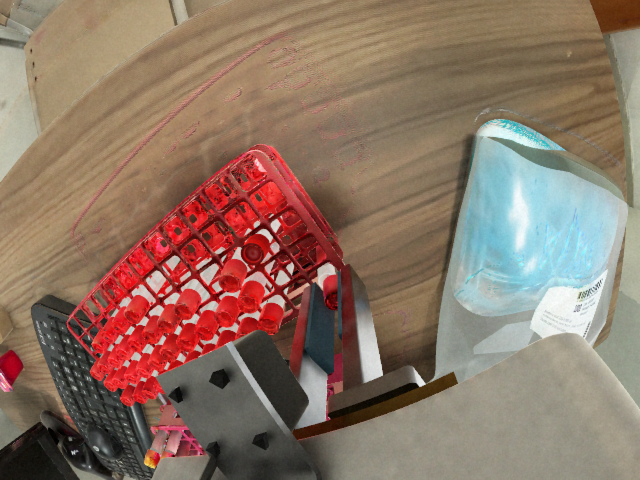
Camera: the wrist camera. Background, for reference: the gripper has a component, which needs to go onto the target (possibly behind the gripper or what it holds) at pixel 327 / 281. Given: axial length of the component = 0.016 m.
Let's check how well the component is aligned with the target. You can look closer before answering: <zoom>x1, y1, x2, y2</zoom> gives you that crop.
<zoom>290, 240, 390, 340</zoom>
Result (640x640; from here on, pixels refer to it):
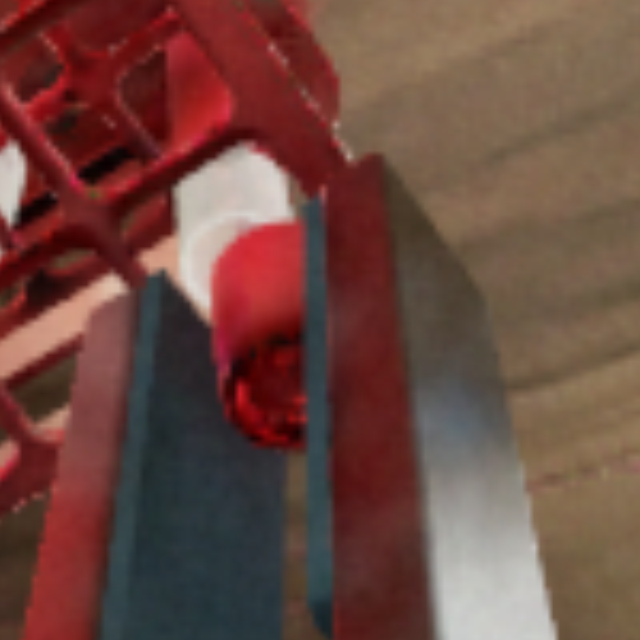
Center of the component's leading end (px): (288, 279)
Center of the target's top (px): (239, 265)
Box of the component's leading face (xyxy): [209, 217, 365, 338]
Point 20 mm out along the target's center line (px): (253, 373)
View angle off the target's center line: 27°
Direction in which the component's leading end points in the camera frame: [-0.03, -0.51, 0.86]
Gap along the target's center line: 2.3 mm
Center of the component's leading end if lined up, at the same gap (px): (241, 276)
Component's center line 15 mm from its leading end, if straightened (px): (302, 360)
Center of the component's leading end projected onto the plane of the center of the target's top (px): (285, 268)
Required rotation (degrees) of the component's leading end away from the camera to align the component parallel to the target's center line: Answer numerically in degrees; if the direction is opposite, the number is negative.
11
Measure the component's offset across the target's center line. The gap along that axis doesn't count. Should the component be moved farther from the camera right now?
No
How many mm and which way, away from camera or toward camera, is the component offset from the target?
1.1 mm away from the camera.
